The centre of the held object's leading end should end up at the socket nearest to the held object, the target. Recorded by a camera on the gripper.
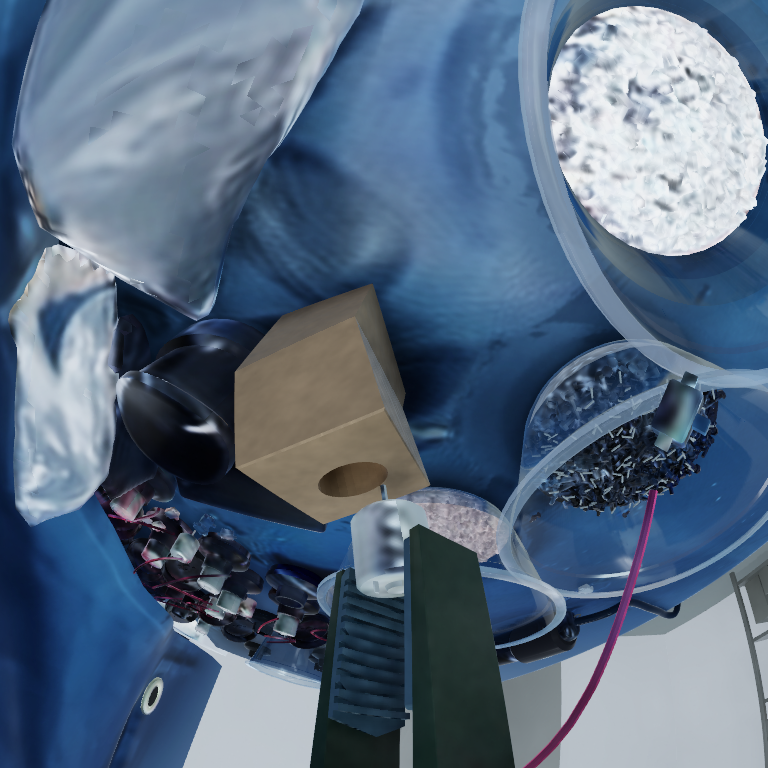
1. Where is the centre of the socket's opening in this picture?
[353, 480]
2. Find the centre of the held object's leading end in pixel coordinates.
[383, 485]
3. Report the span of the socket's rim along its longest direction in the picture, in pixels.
71 px
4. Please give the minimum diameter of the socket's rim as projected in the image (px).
32 px
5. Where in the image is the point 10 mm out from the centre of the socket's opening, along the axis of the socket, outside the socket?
[359, 505]
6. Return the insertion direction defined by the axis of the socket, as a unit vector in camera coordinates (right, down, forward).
[-0.25, -0.73, 0.64]
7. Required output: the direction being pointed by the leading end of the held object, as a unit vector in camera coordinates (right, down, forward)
[-0.13, -0.63, 0.77]
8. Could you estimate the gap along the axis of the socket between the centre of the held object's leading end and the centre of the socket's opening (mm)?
7 mm
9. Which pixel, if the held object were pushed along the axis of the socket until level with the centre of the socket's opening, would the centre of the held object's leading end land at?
[378, 469]
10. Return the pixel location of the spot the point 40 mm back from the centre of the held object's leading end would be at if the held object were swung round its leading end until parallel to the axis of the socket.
[416, 599]
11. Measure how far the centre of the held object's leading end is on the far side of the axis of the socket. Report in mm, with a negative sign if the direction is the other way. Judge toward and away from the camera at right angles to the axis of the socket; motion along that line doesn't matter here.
-4
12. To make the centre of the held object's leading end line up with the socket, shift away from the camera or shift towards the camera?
Away
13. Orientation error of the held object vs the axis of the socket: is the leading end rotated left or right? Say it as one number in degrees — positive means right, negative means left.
6
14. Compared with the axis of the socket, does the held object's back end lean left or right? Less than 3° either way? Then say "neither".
Left
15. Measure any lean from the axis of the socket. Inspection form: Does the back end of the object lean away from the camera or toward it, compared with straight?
The back end leans 10° toward the camera.
